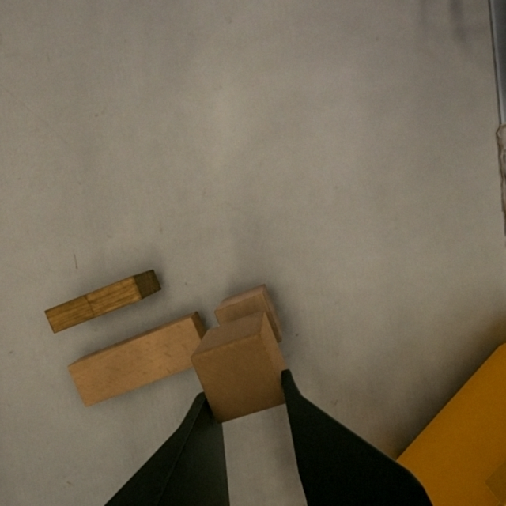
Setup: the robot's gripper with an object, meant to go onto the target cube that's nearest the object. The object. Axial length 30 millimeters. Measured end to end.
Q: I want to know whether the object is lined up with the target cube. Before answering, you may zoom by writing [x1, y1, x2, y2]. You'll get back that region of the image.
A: [170, 260, 340, 430]
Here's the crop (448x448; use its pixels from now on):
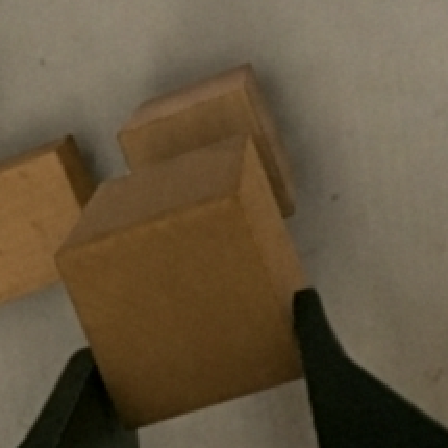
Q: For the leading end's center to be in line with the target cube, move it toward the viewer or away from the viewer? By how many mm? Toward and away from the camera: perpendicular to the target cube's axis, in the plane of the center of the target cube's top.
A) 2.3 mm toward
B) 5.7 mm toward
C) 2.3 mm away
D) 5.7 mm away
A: A
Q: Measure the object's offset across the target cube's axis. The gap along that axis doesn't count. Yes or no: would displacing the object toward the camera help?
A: Yes
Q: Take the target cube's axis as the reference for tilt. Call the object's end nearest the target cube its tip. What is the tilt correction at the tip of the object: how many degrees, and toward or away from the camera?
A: 2.1° away from the camera
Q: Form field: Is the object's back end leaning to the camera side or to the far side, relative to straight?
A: The back end leans 2.1° to the far side.
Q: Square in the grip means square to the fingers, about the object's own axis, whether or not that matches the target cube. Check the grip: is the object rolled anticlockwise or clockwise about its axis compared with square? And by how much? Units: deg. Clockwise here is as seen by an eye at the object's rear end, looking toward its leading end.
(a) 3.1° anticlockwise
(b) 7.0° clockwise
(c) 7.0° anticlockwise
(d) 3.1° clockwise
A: a
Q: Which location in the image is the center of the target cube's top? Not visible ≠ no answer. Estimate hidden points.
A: (204, 175)
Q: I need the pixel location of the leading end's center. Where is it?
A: (202, 231)
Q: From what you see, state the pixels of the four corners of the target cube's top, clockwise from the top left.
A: (113, 134), (244, 84), (297, 216), (165, 263)
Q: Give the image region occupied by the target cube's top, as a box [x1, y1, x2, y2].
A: [113, 84, 297, 263]
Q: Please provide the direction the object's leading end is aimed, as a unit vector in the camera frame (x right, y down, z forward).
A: [0.09, -0.11, 0.99]
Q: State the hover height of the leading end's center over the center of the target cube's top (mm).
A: 23.2 mm
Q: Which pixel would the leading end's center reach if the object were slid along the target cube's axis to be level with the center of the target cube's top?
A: (213, 188)
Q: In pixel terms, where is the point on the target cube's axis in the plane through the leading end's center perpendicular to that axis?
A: (192, 215)
